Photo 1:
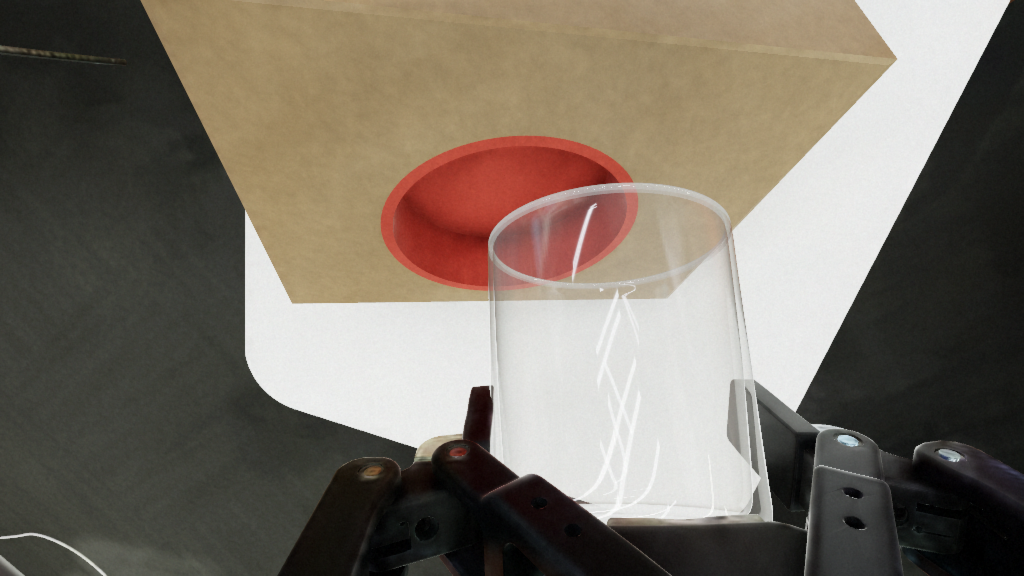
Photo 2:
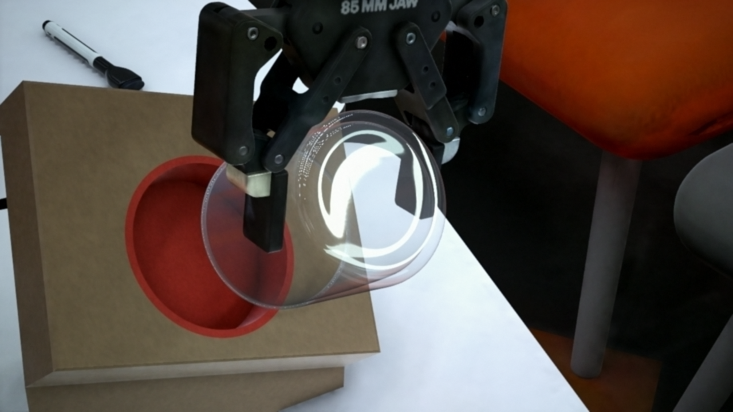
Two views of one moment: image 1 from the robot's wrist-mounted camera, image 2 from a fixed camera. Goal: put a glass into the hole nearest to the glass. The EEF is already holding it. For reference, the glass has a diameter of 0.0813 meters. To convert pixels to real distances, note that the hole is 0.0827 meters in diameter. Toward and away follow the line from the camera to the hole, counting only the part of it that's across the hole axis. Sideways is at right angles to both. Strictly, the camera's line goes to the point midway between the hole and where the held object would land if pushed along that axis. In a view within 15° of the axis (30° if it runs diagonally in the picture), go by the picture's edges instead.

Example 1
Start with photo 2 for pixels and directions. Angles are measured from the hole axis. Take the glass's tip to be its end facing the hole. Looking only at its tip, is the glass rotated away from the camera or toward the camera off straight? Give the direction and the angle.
Away from the camera, 8°

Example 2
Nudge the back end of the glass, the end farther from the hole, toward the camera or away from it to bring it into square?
Away from it

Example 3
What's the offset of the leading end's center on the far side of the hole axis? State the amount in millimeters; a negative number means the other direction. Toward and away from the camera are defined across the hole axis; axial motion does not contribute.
30.8

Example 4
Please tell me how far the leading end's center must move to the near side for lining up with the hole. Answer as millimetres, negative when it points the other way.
30.8

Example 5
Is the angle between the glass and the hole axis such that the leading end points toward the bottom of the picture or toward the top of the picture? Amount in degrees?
Up, 7°

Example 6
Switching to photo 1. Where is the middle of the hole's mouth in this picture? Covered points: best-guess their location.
(511, 230)

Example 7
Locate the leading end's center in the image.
(604, 244)

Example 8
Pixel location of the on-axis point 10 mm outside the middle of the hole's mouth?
(514, 254)

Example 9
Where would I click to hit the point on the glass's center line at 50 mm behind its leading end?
(615, 388)

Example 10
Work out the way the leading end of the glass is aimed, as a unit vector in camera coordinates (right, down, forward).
[-0.01, -0.94, 0.33]

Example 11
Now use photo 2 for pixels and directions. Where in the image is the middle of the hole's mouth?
(213, 244)

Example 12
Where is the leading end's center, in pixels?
(276, 225)

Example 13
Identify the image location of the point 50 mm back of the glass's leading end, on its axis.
(330, 210)

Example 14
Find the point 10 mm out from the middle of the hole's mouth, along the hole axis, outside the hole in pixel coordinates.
(223, 238)

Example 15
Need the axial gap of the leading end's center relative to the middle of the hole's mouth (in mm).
9.9 mm

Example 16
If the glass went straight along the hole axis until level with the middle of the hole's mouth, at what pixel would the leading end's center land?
(266, 232)

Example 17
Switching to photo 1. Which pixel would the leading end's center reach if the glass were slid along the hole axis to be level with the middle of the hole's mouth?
(599, 221)

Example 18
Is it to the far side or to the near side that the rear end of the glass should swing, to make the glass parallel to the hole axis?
Near side

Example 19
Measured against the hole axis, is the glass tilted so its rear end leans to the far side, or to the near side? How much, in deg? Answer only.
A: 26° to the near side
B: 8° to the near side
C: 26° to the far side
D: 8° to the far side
D
